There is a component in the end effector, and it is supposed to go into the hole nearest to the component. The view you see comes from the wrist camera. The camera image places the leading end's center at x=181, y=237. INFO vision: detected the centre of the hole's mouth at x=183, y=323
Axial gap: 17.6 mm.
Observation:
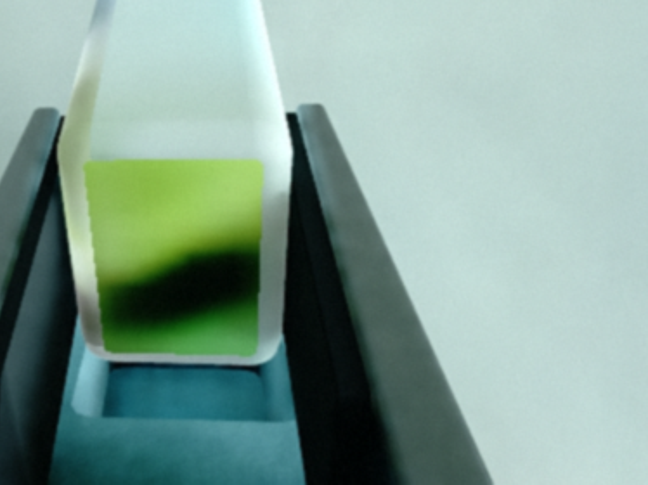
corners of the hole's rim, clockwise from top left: x=106, y=262, x=257, y=263, x=307, y=423, x=68, y=416
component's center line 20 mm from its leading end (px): x=178, y=150
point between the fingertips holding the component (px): x=178, y=186
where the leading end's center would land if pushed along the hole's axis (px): x=183, y=328

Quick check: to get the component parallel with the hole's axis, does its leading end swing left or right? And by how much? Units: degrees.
1° left

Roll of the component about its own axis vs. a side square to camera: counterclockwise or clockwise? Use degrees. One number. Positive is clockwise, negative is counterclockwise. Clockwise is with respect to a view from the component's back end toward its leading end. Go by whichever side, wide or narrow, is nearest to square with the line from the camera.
2

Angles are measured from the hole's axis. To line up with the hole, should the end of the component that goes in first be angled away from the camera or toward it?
toward

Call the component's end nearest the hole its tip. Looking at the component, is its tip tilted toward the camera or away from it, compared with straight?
away

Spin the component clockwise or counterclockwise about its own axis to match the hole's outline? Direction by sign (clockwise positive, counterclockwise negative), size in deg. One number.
-1

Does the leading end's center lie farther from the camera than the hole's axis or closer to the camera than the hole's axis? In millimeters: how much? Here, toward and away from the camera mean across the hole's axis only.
1.9 mm closer
